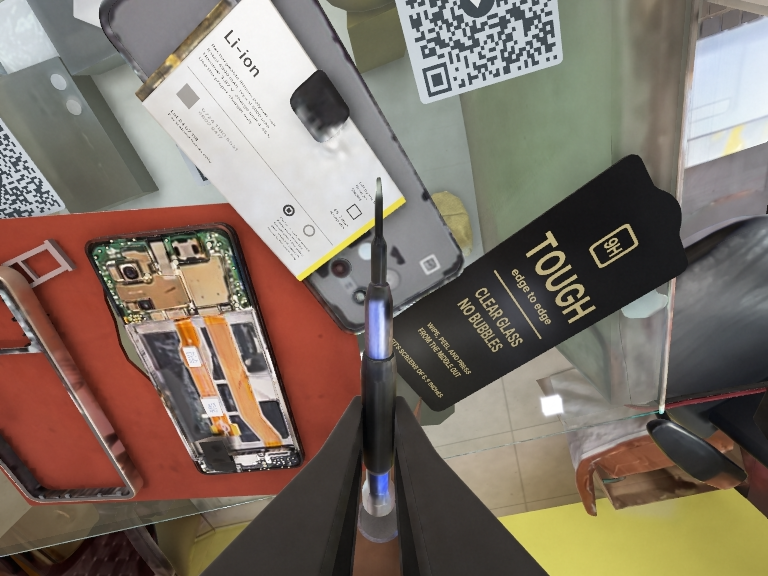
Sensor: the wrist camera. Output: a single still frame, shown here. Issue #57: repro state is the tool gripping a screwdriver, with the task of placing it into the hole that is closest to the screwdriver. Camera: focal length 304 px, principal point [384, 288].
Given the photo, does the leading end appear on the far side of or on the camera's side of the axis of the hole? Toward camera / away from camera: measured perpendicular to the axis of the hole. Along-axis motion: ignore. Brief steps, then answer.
Leading end at [378, 500], hole at [380, 516]
Gap along the axis ≈ 12.4 mm
Pushed straight in, it lands at [378, 520]
Its miss has a component of 4.9 px towards the camera
Scale that way ≈ 2.71 px/mm
Offset = 4.9 / 2.71 = 1.8 mm
=> camera's side
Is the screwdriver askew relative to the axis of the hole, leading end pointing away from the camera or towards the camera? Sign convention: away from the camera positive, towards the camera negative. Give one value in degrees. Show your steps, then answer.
If it were straight, the screwdriver would be seen about 32° from end-on
It's seen about 32° from end-on
Its tail end leans 32 - 32 = 0°
=> 0
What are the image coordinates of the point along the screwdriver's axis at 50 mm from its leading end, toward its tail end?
[378, 399]
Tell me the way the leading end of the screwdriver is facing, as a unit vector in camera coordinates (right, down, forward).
[0.00, 0.92, 0.39]
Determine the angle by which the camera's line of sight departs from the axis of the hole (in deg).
30°
